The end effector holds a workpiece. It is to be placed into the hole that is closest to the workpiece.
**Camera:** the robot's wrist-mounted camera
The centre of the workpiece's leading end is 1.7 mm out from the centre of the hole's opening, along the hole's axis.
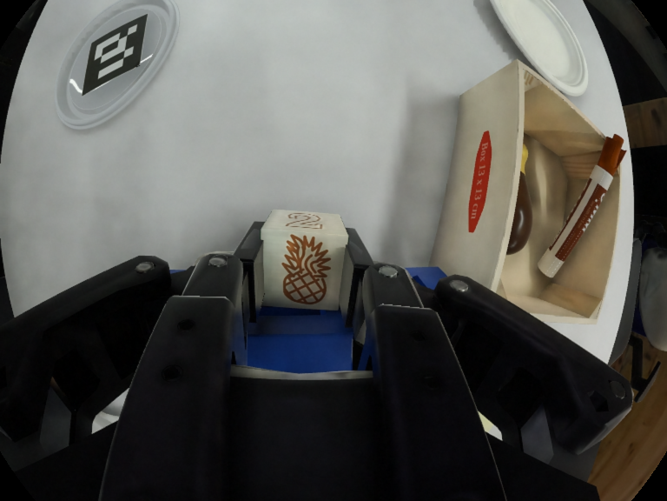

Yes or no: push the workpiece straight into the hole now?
No. Tilt the workpiece's back end 3.9 deg left, pivoting on its leading end. Roll it 2.6 deg counterclockwise, as seen from its back end. Shift the workpiece 5.9 mm left. Then push it straight in.

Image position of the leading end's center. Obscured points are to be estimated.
(300, 289)

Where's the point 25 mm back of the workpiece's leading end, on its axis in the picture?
(304, 231)

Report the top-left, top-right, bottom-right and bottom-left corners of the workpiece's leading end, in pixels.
(270, 271), (333, 275), (339, 311), (259, 306)

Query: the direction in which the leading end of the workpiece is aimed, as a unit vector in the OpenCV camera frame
[-0.11, 0.93, 0.36]

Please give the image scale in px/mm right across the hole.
2.4

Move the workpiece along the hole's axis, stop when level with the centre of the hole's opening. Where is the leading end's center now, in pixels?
(300, 292)
